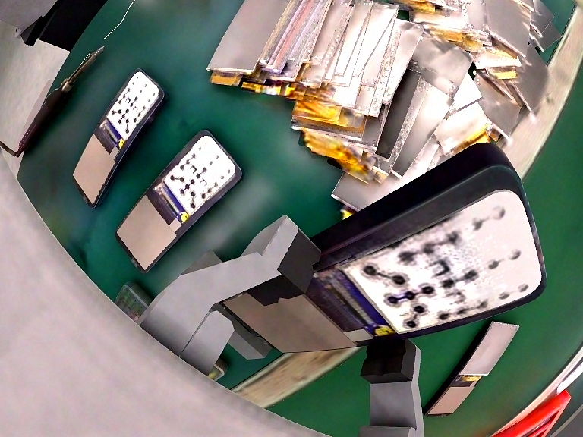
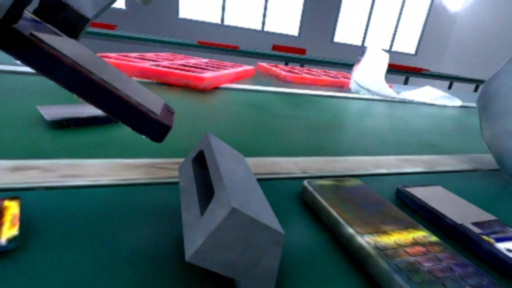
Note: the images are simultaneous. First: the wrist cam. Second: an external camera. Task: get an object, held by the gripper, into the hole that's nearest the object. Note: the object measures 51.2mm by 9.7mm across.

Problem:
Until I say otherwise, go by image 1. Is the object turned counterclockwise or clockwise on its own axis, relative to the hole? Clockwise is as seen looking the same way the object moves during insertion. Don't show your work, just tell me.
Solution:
counterclockwise
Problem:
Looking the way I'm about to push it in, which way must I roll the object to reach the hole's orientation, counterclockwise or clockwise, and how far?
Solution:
Clockwise, 5°.
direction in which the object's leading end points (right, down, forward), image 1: [-0.63, 0.42, 0.66]
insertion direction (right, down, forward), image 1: [-0.53, 0.49, 0.69]
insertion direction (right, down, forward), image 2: [0.71, 0.51, 0.48]
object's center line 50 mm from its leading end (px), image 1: (314, 307)
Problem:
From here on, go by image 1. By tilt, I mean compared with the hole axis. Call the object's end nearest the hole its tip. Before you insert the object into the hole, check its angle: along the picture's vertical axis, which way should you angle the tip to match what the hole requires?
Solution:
Down
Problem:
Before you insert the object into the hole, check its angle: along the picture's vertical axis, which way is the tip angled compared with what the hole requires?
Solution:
Up
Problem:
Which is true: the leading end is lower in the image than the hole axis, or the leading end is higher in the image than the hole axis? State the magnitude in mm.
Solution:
lower, 12.0 mm
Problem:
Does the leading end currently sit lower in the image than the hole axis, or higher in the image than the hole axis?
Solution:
lower
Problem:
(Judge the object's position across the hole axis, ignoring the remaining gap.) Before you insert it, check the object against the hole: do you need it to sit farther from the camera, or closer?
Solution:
Farther
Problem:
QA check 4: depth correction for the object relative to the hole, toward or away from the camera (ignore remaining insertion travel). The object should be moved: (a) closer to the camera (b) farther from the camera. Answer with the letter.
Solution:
b
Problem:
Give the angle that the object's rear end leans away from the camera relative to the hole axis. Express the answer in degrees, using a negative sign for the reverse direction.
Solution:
4
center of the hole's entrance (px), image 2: (201, 176)
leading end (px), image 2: (170, 125)
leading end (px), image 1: (249, 322)
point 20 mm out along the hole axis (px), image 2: (167, 157)
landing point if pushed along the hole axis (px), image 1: (232, 328)
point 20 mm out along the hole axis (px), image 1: (245, 300)
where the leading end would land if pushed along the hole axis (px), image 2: (213, 152)
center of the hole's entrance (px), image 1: (233, 307)
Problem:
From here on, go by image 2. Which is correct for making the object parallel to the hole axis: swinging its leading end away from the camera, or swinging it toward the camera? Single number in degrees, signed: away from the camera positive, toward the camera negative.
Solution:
7
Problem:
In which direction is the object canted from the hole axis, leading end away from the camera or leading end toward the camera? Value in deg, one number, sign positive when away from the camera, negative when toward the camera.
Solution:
-7
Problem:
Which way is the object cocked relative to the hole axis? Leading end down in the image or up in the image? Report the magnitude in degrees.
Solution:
down, 1°
